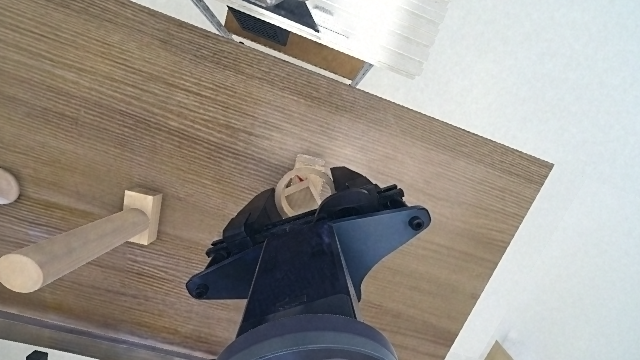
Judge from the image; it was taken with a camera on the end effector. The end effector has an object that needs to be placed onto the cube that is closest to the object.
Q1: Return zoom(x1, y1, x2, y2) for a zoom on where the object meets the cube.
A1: zoom(240, 110, 380, 250)
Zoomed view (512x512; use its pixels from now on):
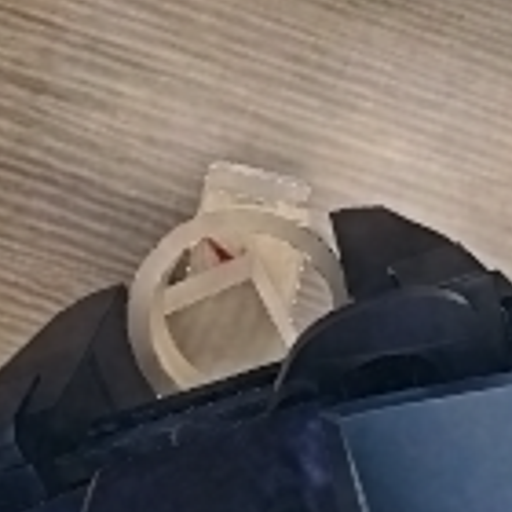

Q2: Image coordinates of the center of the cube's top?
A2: (221, 358)

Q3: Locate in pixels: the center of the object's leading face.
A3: (246, 307)

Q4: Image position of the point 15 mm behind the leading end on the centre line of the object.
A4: (242, 321)

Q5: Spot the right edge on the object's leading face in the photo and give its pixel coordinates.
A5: (349, 323)

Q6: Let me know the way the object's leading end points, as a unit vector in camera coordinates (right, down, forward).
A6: [-0.01, -0.10, 0.99]

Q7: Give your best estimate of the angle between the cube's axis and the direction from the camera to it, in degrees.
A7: 20°

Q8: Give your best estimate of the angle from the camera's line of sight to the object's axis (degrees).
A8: 11°

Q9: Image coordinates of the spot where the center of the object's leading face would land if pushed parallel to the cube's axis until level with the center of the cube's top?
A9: (248, 292)

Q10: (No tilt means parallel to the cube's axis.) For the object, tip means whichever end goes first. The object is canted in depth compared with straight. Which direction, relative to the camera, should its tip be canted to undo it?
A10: Toward the camera

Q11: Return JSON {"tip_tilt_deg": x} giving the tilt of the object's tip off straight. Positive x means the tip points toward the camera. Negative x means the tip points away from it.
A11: {"tip_tilt_deg": -5}

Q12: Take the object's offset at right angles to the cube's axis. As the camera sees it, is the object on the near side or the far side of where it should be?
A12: the near side

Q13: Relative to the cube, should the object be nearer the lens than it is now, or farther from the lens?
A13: Farther

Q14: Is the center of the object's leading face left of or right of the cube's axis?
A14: right
